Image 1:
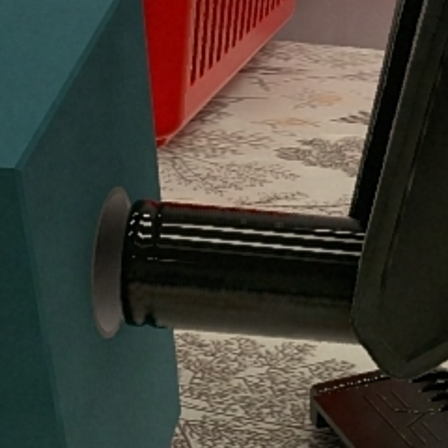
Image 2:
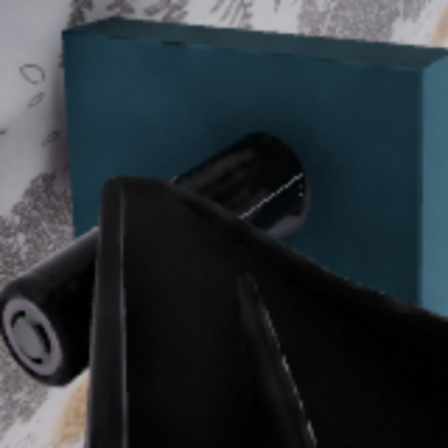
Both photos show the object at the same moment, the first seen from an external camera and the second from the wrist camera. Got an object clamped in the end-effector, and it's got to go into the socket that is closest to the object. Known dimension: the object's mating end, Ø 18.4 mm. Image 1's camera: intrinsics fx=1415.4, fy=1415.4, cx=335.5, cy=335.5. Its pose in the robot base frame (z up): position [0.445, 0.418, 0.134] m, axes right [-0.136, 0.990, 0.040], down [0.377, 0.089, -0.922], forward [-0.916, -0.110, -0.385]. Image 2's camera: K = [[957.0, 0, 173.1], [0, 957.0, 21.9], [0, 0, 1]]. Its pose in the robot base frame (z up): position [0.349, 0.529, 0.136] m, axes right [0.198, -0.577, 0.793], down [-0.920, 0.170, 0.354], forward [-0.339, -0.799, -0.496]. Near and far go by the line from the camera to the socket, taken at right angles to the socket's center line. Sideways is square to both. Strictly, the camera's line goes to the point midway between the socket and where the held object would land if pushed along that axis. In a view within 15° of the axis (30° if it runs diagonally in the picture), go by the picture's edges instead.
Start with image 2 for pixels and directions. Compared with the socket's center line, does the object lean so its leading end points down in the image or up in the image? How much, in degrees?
2° up
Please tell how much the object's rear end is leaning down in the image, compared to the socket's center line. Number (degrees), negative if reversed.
2
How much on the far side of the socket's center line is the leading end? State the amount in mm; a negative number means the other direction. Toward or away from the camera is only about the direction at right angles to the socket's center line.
-6.6
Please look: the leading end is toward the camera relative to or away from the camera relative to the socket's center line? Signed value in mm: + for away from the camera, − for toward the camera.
-6.6
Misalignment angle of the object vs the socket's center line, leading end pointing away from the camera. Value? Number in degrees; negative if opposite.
-9
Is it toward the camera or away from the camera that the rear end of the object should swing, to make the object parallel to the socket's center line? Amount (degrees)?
9° toward
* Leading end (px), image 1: [127, 261]
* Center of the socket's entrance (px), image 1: [113, 262]
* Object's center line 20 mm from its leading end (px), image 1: [265, 274]
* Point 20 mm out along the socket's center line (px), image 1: [245, 274]
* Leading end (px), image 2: [271, 171]
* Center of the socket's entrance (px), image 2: [262, 186]
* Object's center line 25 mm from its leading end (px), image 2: [195, 223]
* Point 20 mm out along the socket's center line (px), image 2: [211, 217]
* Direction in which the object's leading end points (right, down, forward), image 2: [0.64, -0.28, 0.71]
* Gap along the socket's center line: 3.9 mm
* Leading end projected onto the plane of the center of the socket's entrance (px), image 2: [280, 166]
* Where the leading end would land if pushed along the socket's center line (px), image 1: [101, 259]
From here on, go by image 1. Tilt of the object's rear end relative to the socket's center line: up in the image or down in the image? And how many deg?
0°
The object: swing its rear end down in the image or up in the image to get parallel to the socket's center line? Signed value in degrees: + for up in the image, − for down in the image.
0
